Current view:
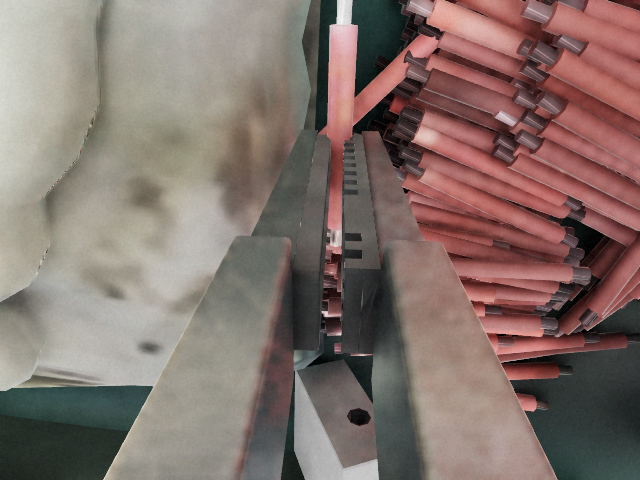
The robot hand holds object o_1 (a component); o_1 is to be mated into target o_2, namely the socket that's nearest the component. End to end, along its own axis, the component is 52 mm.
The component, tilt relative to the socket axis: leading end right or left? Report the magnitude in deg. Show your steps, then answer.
Leading end at (335, 245)
30 mm back along its center line: (340, 117)
If it were straight, that would be at (342, 114)
The difference has a component of 1.0 px left
At about 4.82 px/mm, that's 1.0 / 4.82 = 0.2 mm
Its rear end leans asin(0.2 / 30) = 0° that way
Final answer: 0°

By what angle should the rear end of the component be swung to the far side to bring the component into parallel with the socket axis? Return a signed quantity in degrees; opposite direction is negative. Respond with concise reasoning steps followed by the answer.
If it were straight, the component would be seen about 67° from end-on
It's seen about 60° from end-on
Its rear end leans 67 - 60 = 7° to the near side, so its leading end points to the far side
Final answer: 7

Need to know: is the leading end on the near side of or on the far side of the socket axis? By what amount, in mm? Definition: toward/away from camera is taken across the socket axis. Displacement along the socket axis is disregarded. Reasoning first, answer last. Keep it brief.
Leading end at (335, 245), socket at (358, 416)
Gap along the axis ≈ 53.5 mm
Pushed straight in, it lands at (327, 419)
Its miss has a component of 5.8 px to the near side
Scale that way ≈ 2.63 px/mm
Offset = 5.8 / 2.63 = 2.2 mm
Final answer: near side, 2.2 mm
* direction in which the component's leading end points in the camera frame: [-0.01, 0.87, 0.49]
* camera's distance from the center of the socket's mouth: 13.6 cm
